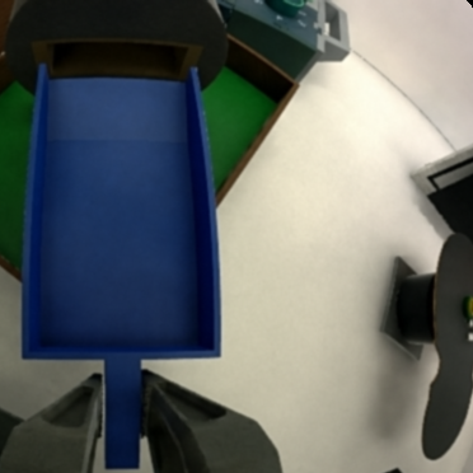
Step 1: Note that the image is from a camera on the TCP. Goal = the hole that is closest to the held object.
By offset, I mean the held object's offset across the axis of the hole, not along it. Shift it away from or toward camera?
Away
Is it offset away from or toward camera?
Toward
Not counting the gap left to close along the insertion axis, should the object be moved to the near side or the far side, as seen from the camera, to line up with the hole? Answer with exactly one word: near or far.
far
